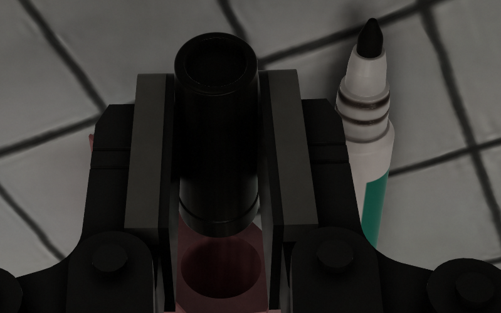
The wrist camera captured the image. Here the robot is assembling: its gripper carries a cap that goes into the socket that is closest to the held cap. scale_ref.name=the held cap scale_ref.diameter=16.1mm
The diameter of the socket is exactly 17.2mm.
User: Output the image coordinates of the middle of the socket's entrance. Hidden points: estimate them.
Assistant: [220, 265]
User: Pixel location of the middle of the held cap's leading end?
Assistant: [218, 204]
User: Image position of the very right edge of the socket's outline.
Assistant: [261, 264]
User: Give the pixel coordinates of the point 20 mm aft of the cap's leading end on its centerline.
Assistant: [217, 146]
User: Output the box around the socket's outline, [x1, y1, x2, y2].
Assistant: [180, 234, 261, 298]
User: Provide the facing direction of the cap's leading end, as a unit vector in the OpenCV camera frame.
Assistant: [0.05, 0.55, 0.83]
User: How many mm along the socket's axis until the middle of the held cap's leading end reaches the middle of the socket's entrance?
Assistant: 16.5 mm
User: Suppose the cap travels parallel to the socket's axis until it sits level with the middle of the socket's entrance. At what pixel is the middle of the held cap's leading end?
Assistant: [220, 255]
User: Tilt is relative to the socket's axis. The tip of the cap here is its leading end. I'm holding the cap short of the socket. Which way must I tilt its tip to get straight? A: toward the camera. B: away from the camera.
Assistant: A
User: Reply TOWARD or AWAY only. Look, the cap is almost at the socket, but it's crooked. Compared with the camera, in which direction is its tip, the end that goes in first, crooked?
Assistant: AWAY
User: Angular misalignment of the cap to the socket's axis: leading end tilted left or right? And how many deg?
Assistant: 1 degree left
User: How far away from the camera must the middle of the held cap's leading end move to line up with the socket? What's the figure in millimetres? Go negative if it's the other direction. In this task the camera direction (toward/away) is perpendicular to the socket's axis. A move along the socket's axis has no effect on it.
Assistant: -2.7
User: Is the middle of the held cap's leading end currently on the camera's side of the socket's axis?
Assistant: no
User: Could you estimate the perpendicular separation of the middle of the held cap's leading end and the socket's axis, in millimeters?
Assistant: 2.7
